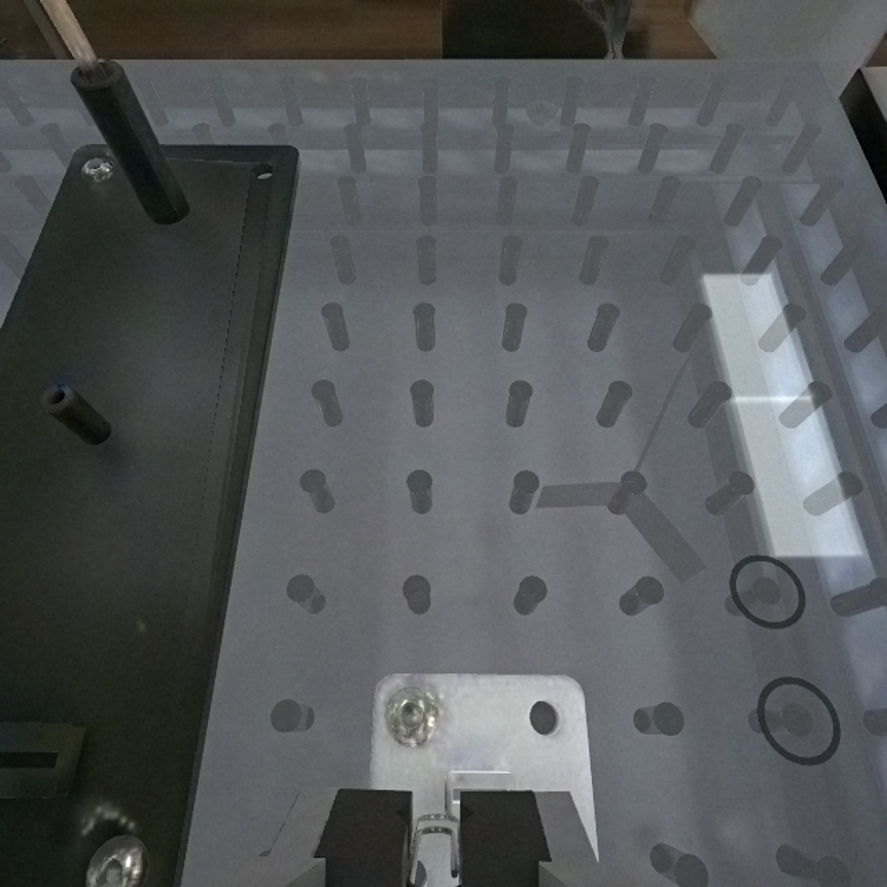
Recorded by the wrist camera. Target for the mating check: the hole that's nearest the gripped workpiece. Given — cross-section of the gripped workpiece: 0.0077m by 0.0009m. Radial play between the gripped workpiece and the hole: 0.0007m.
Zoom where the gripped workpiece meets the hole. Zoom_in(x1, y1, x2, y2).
zoom_in(300, 667, 520, 887)
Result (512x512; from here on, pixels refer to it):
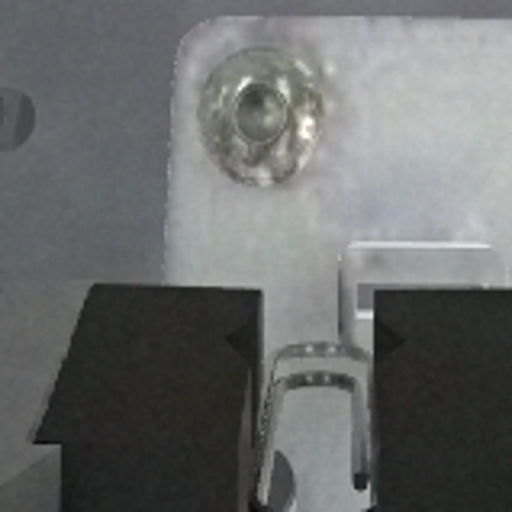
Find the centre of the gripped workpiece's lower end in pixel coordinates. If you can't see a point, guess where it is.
(322, 348)
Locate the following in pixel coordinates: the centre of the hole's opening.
(423, 301)
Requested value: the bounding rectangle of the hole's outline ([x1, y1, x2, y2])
[357, 283, 491, 320]
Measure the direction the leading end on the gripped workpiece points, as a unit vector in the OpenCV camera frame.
[0.01, 0.35, 0.94]
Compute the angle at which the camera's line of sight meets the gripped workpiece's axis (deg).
12.0
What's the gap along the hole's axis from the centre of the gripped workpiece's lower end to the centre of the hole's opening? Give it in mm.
Can't tell exactly from nearly end-on: roughly 2 to 15 mm. A look from the side would help.
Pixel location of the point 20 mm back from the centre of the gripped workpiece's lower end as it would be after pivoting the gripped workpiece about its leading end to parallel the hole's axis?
(318, 390)
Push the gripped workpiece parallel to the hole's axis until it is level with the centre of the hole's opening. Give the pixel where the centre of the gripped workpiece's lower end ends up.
(323, 341)
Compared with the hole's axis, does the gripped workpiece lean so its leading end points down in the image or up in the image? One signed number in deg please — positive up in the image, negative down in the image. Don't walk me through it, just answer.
6.2
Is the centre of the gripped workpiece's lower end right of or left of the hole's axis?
left
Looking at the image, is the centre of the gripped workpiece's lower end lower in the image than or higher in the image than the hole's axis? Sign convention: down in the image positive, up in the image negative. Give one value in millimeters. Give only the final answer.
2.5
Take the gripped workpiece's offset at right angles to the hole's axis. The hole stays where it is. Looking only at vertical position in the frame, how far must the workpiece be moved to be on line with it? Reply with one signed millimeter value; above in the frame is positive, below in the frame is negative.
+2.5 mm
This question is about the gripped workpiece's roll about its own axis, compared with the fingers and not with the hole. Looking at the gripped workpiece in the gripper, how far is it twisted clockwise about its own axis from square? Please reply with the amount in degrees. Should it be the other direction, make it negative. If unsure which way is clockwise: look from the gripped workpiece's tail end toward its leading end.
-0.4
